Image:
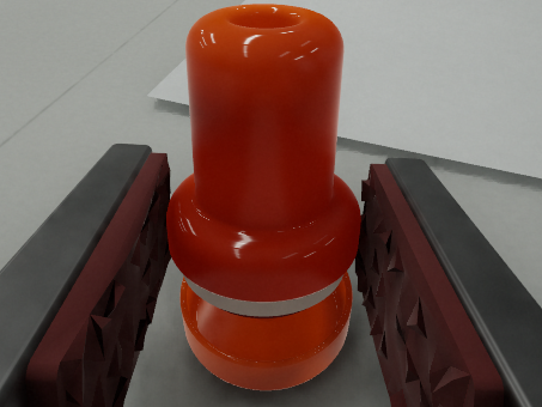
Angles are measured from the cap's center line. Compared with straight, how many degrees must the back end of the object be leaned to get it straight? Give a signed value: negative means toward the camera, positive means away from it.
-10°
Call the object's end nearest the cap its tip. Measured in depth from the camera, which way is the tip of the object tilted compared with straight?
Toward the camera
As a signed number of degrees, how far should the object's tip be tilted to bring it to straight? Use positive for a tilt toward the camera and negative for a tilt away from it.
-10°
